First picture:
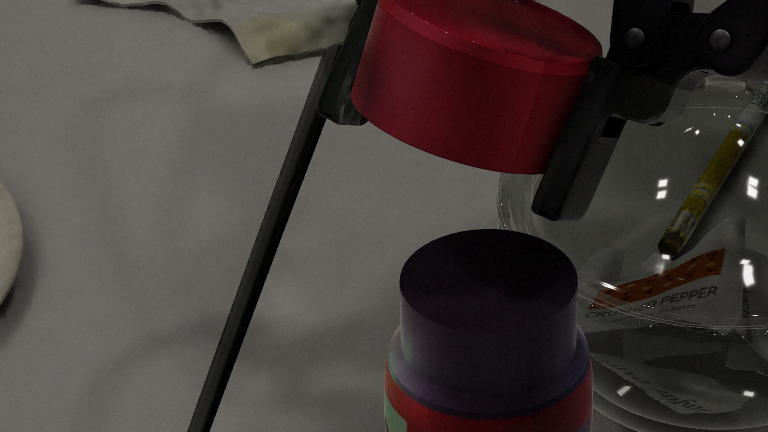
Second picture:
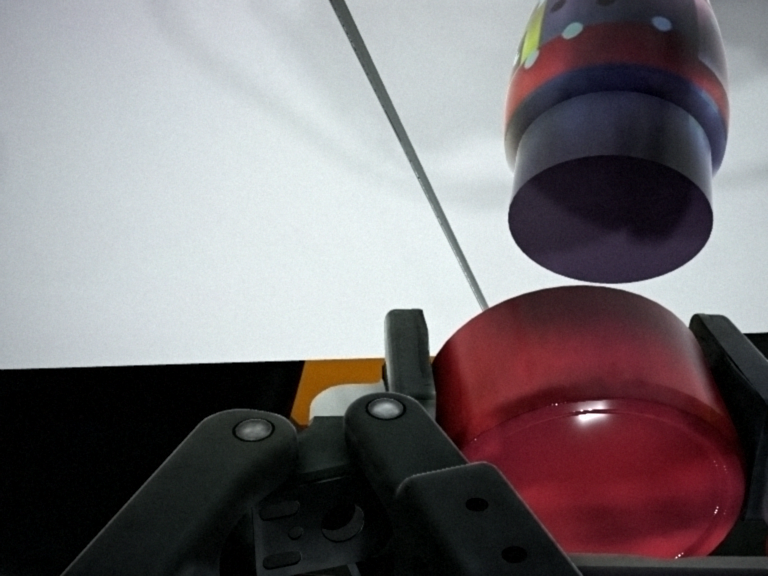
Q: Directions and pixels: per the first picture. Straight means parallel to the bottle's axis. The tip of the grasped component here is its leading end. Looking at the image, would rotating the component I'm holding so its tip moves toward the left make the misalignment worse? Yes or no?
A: Yes

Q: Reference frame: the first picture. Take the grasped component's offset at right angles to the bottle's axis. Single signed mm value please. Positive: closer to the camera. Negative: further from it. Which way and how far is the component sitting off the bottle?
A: -1.9

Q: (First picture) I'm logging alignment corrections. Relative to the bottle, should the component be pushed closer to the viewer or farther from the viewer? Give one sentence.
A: It should be pushed closer to the viewer.

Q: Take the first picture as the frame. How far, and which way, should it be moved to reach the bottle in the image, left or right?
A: 6.2 mm right

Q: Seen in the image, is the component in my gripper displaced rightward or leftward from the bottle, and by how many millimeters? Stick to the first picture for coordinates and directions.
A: Leftward, 6.2 mm

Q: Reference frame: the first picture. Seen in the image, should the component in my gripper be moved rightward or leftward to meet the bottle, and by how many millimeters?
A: Rightward, 6.2 mm

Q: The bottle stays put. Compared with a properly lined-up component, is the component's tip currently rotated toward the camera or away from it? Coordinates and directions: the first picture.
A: The tip is rotated 13° toward the camera.

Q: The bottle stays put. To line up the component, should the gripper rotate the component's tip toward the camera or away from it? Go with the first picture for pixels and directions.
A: Rotate the tip 13° away from the camera.

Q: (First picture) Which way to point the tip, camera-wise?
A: Away from the camera.
